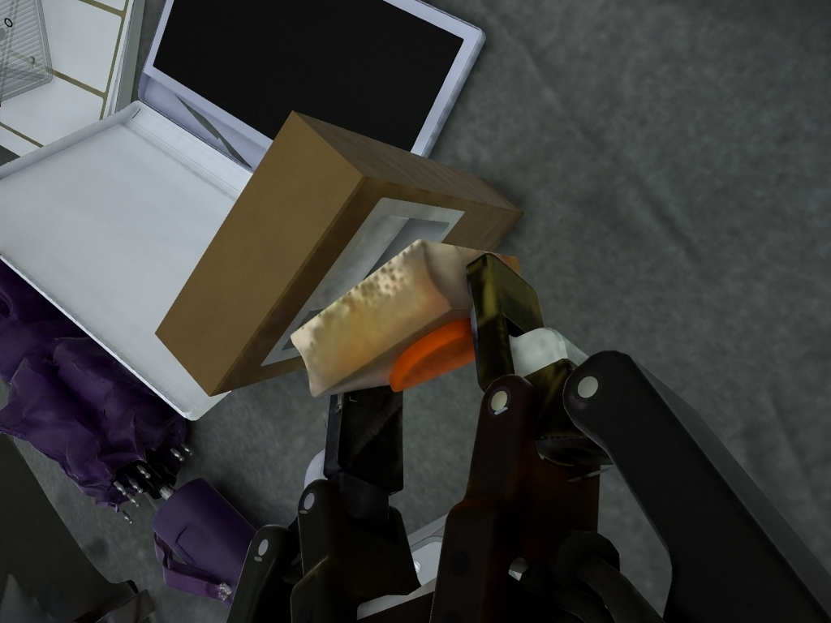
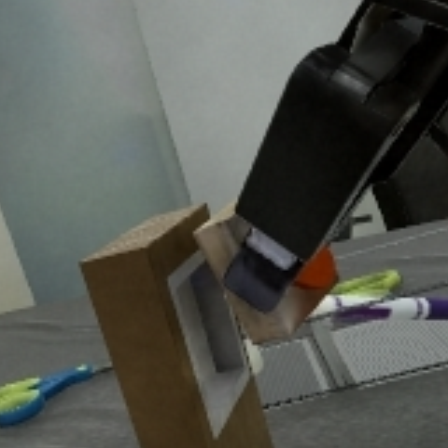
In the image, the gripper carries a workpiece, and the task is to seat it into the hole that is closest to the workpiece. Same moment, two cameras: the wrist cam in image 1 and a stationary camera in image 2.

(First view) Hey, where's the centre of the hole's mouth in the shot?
(372, 281)
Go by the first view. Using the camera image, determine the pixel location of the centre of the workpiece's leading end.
(408, 293)
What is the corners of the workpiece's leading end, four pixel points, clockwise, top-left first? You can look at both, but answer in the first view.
(288, 335), (418, 237), (516, 255), (401, 331)
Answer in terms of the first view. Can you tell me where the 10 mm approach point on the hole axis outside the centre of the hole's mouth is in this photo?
(393, 302)
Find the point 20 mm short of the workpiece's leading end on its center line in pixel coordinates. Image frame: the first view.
(436, 357)
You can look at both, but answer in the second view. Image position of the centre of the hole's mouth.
(214, 332)
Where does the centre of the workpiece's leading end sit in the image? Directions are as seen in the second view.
(251, 264)
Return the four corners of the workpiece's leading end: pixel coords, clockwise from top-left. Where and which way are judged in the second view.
(191, 233), (250, 187), (304, 290), (252, 347)
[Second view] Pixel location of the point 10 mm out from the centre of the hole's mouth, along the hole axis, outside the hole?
(237, 328)
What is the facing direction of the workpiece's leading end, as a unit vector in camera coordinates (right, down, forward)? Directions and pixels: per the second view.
[-0.66, 0.19, 0.72]
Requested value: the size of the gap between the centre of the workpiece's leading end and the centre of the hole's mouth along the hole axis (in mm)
18.4 mm
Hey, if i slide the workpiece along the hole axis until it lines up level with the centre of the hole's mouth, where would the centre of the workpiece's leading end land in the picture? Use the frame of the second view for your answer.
(208, 273)
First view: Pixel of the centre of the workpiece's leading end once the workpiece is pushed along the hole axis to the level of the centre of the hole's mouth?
(363, 250)
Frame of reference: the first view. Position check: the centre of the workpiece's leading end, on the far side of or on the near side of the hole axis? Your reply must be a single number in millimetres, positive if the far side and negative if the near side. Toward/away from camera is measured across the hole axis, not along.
-24.7
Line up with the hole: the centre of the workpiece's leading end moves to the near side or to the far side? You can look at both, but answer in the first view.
far side
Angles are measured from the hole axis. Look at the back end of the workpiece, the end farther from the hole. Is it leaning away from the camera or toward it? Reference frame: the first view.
Toward it
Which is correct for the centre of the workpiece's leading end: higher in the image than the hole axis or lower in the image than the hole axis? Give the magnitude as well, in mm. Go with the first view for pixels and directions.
higher, 4.9 mm
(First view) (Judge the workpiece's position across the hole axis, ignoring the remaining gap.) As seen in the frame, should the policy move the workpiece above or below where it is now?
Below
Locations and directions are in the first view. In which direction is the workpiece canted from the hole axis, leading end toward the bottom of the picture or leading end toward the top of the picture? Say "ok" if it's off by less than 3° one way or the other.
up
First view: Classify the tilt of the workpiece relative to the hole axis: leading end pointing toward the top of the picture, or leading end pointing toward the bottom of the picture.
up
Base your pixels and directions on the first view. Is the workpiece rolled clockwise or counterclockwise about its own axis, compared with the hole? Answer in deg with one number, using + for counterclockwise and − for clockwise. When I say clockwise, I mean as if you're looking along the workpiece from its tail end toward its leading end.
+5
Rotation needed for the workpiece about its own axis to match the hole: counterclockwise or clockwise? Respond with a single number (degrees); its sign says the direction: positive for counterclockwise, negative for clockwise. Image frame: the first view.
-5
